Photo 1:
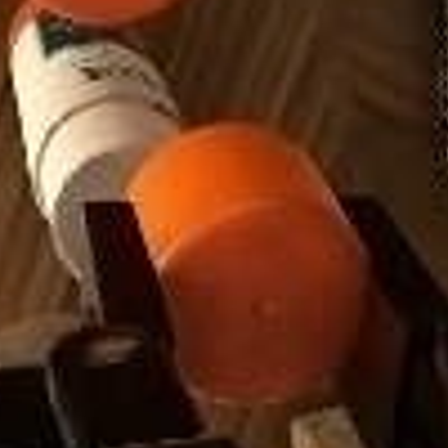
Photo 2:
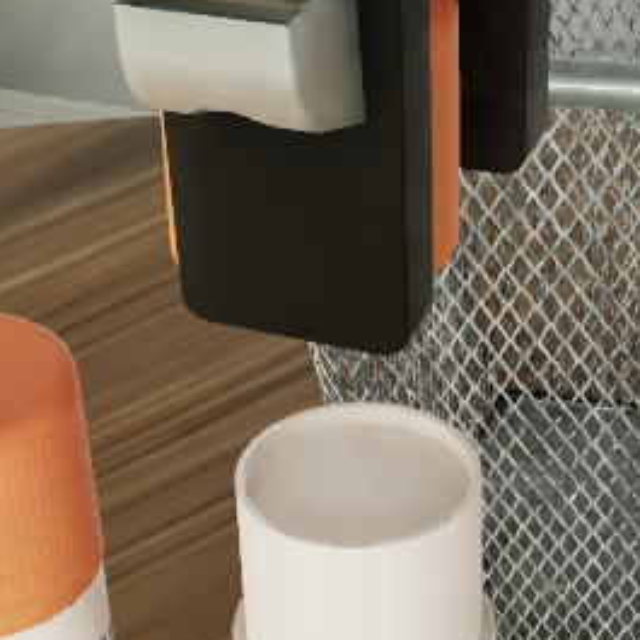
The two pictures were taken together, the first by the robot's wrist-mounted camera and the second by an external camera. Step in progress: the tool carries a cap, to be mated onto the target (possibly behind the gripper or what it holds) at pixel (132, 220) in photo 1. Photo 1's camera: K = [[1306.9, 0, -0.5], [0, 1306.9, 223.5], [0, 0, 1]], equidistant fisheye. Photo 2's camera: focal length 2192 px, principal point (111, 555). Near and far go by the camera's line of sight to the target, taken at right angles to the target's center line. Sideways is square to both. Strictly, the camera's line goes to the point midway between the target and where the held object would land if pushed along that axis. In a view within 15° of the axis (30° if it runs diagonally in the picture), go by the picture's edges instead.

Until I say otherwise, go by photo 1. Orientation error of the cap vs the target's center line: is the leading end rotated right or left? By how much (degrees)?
2 degrees right
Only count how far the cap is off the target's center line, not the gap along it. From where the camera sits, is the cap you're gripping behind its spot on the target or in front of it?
In front
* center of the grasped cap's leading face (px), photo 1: (224, 222)
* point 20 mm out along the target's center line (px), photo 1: (152, 278)
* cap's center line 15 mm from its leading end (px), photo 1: (247, 272)
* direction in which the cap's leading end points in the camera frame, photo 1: [-0.02, -0.41, 0.91]
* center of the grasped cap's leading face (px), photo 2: (314, 234)
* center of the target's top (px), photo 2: (357, 471)
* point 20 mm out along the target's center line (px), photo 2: (349, 295)
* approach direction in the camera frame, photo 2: [0.11, 0.78, 0.61]
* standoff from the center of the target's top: 19.8 mm
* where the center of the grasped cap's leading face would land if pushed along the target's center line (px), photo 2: (323, 404)
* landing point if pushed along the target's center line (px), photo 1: (197, 169)
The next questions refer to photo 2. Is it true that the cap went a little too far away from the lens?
Yes
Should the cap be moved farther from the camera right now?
No
